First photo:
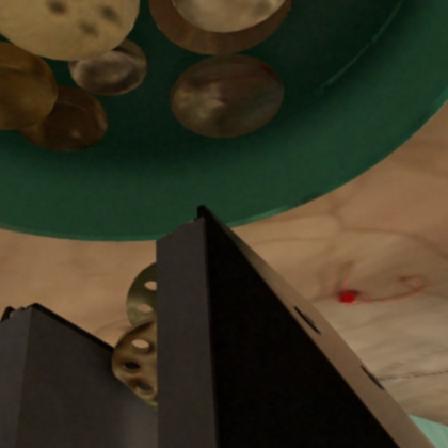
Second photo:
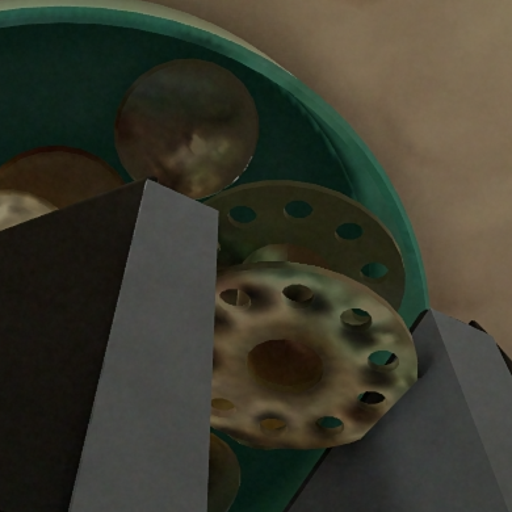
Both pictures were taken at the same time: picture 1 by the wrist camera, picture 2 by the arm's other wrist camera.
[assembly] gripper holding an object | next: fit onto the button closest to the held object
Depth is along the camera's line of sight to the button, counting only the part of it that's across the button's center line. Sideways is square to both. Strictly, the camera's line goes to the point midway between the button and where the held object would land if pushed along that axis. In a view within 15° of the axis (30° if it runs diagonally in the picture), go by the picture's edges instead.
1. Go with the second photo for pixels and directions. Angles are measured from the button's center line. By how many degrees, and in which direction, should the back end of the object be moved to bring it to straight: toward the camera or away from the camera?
9°, toward the camera
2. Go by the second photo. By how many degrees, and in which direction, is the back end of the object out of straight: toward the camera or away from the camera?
9°, away from the camera
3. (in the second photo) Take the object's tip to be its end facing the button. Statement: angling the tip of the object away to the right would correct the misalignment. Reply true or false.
false
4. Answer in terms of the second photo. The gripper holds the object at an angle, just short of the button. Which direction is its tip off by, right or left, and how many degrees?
Right, 21 degrees
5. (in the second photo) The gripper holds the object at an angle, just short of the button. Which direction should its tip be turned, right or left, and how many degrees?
Left, 21 degrees
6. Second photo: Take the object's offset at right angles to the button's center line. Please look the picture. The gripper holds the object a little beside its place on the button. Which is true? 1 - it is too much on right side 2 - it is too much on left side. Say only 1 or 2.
1
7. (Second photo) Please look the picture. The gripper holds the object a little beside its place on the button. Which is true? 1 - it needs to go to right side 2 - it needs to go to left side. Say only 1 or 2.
2
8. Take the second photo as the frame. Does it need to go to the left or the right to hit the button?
left
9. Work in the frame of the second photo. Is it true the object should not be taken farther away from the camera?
Yes
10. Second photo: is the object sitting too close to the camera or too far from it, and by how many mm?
too far from the camera, 6 mm
